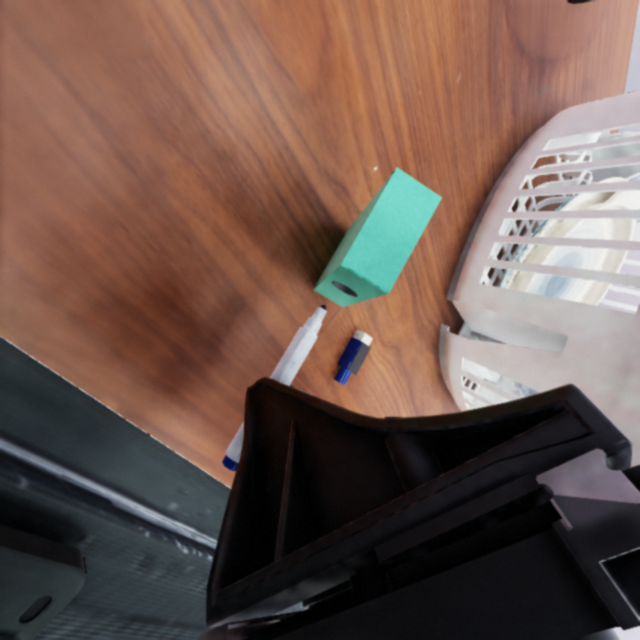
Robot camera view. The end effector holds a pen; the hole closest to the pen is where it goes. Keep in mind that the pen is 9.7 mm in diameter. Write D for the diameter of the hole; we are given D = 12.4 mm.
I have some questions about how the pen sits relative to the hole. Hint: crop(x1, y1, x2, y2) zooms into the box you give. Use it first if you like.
crop(260, 250, 390, 380)
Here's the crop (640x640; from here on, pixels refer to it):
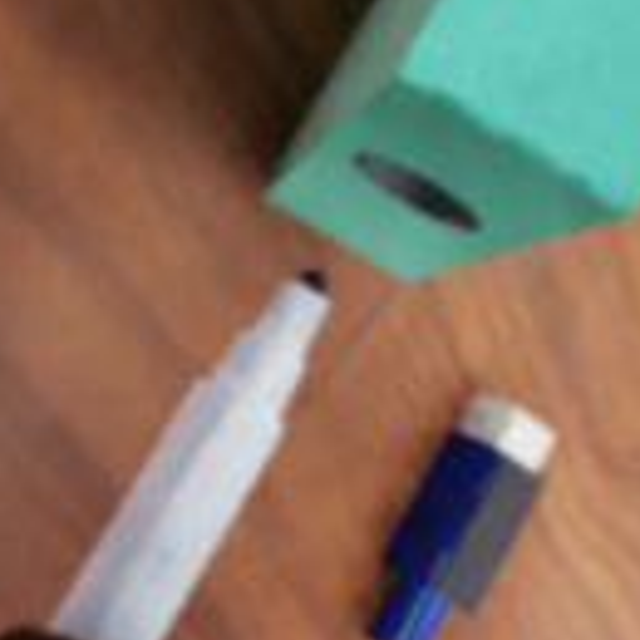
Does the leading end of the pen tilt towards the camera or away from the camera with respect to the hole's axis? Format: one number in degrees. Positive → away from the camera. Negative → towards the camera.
3.9
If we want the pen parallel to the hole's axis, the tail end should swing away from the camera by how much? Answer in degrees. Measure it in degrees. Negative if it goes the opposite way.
3.9
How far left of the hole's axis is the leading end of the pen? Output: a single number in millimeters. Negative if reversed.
4.5
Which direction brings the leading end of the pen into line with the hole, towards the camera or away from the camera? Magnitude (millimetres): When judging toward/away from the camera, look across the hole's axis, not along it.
towards, 4.4 mm
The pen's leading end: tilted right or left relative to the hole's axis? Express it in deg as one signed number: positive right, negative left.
0.6
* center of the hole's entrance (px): (417, 193)
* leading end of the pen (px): (318, 271)
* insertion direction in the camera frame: [0.50, -0.86, 0.10]
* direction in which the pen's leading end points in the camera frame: [0.50, -0.85, 0.16]
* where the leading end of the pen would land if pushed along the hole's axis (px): (372, 178)
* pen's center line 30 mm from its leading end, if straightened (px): (165, 538)
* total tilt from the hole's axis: 3.9°
